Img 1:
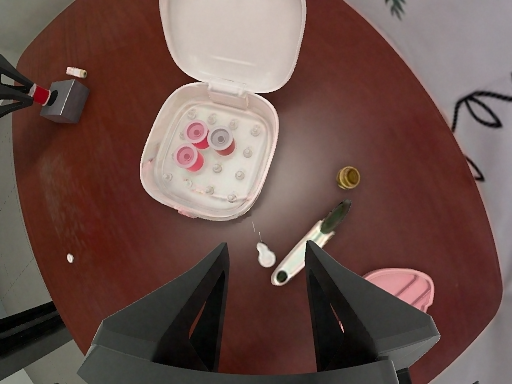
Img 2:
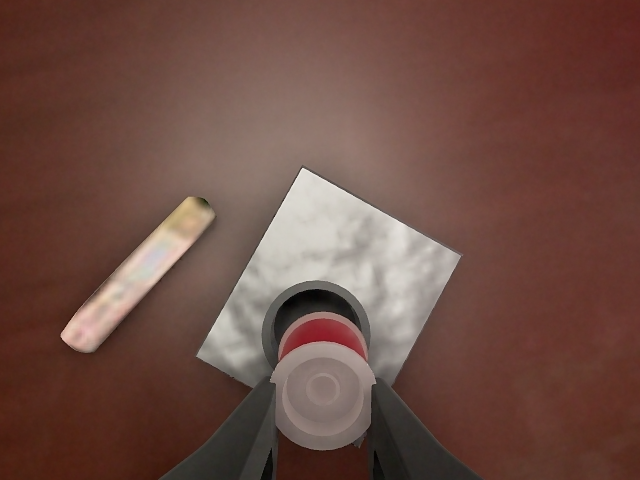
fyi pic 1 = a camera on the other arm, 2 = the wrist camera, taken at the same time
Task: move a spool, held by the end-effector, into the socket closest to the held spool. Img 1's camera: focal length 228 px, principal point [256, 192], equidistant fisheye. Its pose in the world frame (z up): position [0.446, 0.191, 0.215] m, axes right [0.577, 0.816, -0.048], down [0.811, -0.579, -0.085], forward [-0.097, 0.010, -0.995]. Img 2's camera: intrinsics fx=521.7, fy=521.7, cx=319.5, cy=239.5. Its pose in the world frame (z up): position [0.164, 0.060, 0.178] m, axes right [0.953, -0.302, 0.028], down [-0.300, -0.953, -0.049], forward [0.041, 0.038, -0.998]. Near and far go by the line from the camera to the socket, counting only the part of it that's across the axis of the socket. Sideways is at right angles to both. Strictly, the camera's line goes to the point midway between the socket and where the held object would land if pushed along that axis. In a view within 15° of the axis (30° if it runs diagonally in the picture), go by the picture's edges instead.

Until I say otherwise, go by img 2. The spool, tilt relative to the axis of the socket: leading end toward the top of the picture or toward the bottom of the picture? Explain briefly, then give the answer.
Leading end at [323, 354]
20 mm back along its center line: [322, 383]
If it were straight, that would be at [326, 370]
The difference has a component of 13.6 px toward the bottom of the picture
At about 4.65 px/mm, that's 13.6 / 4.65 = 2.9 mm
Its rear end leans asin(2.9 / 20) = 8° that way, so its leading end points toward the top of the picture
Answer: up

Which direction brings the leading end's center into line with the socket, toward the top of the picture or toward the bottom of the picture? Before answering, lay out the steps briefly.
Leading end at [323, 354], socket at [316, 335]
Gap along the axis ≈ 8.1 mm
Pushed straight in, it lands at [322, 349]
Its miss has a component of 14.5 px toward the bottom of the picture
Scale that way ≈ 3.71 px/mm
Offset = 14.5 / 3.71 = 3.9 mm
Answer: up

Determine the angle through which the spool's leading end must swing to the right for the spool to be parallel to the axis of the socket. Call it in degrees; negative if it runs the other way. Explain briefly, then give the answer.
Leading end at [323, 354]
20 mm back along its center line: [322, 383]
If it were straight, that would be at [326, 370]
The difference has a component of 3.1 px to the left
At about 4.59 px/mm, that's 3.1 / 4.59 = 0.7 mm
Its rear end leans asin(0.7 / 20) = 2° that way, so its leading end points to the right
Answer: -2

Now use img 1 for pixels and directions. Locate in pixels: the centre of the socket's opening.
[52, 98]

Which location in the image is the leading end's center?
[46, 98]

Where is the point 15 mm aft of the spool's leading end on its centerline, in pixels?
[38, 94]

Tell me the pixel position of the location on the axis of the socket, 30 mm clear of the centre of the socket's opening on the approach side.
[37, 89]

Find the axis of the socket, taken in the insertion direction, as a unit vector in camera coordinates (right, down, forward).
[0.05, 0.09, 1.00]

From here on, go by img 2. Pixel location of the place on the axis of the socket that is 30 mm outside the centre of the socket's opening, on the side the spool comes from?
[319, 353]

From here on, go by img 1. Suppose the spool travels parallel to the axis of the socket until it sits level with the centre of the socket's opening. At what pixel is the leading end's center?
[50, 100]

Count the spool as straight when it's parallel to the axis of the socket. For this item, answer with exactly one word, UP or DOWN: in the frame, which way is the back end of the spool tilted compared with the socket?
DOWN

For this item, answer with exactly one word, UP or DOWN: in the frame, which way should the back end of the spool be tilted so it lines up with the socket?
UP
